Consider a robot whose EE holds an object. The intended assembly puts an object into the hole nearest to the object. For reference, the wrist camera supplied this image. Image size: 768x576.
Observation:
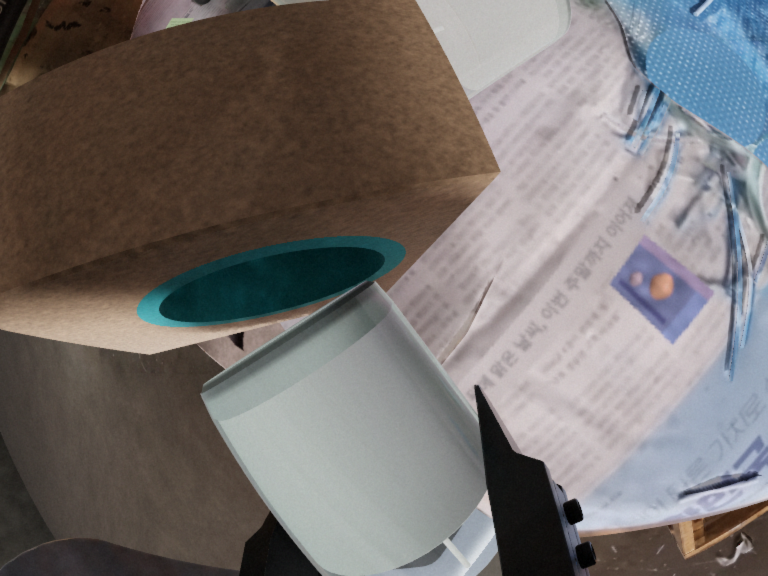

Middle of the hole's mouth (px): (273, 291)
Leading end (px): (284, 332)
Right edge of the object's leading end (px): (369, 278)
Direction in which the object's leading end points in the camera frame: [-0.53, -0.85, -0.05]
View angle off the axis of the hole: 77°
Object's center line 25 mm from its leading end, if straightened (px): (310, 427)
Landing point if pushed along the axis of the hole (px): (273, 286)

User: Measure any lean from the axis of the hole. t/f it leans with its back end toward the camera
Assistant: false

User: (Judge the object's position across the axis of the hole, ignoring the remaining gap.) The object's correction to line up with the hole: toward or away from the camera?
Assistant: Away

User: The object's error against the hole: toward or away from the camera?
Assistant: Toward

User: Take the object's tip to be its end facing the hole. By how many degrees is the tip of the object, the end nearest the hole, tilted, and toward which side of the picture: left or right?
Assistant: 19° to the left

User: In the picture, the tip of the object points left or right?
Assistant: left
